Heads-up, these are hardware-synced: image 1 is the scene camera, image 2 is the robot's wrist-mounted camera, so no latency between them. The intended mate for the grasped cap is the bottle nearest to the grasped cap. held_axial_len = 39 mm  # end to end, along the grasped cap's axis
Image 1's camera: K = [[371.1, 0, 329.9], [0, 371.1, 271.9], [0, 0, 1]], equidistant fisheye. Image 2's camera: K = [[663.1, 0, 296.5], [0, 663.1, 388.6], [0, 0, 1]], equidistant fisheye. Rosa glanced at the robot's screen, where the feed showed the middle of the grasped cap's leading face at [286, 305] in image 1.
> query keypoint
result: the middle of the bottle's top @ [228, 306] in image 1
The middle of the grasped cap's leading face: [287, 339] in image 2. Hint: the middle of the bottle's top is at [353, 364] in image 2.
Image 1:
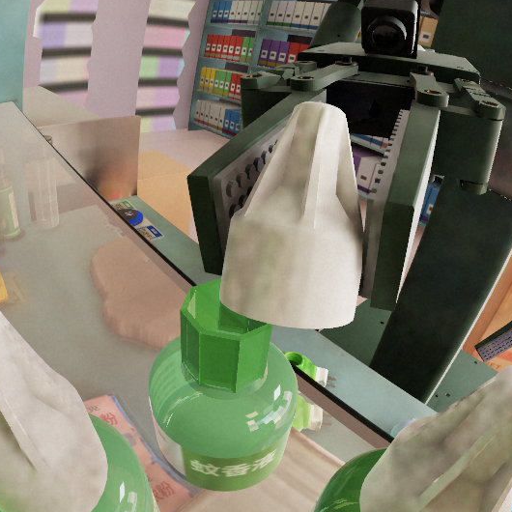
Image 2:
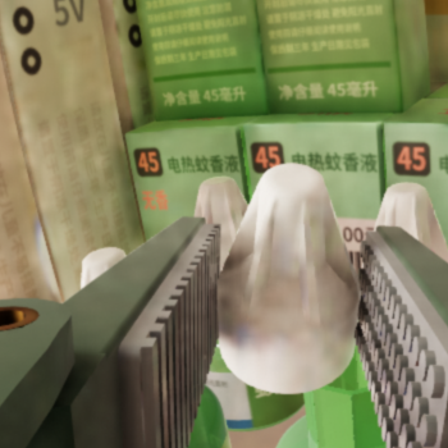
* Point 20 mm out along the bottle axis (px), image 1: [238, 224]
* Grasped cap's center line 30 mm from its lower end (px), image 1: [312, 153]
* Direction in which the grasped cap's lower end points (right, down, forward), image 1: [-0.18, 0.97, 0.18]
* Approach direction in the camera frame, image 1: [-0.23, 0.83, 0.51]
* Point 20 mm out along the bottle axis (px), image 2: [347, 274]
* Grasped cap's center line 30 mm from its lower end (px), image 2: [291, 221]
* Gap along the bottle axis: 6.6 mm
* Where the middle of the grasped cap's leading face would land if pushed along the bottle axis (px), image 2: [290, 367]
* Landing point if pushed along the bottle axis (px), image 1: [281, 329]
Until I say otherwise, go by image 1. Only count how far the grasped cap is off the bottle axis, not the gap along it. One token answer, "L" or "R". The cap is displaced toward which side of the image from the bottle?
R
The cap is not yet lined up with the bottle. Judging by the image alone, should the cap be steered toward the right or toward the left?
Toward the left
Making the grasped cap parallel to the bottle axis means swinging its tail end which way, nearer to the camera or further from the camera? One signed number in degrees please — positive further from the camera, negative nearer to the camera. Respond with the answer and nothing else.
-21
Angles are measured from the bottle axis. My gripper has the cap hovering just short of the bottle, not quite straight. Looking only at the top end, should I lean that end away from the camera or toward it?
Toward the camera.
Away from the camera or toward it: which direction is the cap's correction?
Away from the camera.
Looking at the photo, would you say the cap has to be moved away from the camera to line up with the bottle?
Yes
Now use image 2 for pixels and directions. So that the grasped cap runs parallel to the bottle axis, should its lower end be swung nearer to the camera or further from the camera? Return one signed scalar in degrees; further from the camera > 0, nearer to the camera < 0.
-20
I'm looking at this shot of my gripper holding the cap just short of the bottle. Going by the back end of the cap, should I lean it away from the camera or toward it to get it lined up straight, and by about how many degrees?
Away from the camera, 20°
